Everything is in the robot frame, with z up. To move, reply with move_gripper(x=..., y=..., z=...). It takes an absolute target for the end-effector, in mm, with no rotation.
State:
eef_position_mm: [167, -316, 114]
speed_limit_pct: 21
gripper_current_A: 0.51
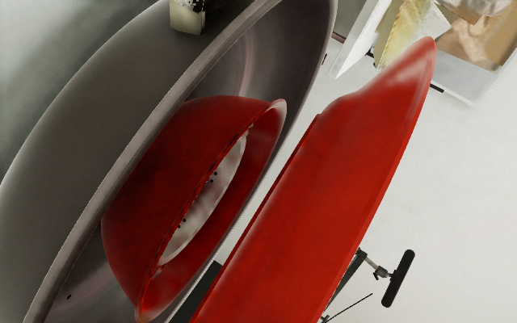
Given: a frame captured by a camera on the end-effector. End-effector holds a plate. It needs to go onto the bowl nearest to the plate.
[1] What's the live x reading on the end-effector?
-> 167 mm
